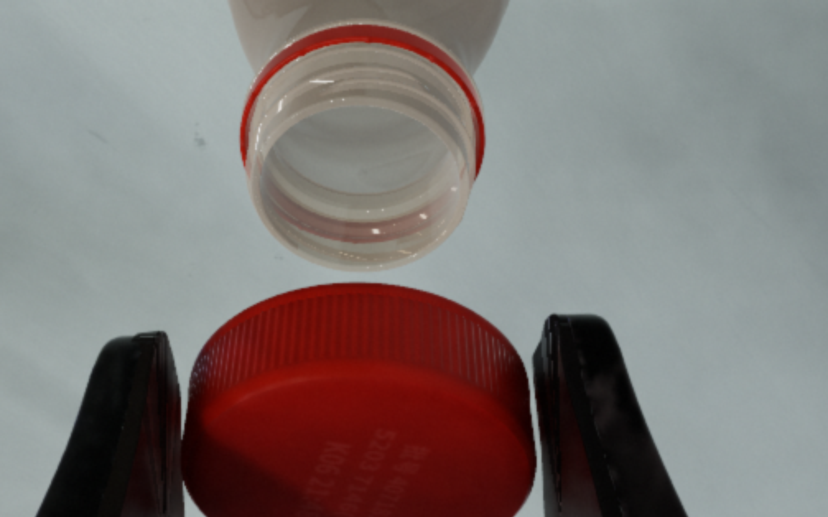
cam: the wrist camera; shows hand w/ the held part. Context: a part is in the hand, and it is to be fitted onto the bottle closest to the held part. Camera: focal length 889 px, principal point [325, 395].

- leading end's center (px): [357, 404]
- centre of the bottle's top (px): [359, 193]
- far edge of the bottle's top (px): [356, 274]
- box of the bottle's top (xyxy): [251, 98, 469, 272]
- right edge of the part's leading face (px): [526, 409]
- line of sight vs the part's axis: 51°
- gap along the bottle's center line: 46.4 mm
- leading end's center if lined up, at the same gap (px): [348, 433]
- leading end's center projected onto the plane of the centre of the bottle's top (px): [367, 163]

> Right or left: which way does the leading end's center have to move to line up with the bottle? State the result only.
left

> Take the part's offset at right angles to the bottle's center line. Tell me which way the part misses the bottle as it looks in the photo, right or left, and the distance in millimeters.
Right, 1.0 millimeters

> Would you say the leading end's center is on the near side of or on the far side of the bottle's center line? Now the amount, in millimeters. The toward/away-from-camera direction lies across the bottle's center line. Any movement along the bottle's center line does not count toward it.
near side, 5.9 mm

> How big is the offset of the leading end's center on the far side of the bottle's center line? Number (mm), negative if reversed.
-5.9
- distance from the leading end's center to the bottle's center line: 6.0 mm
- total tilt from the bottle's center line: 2°
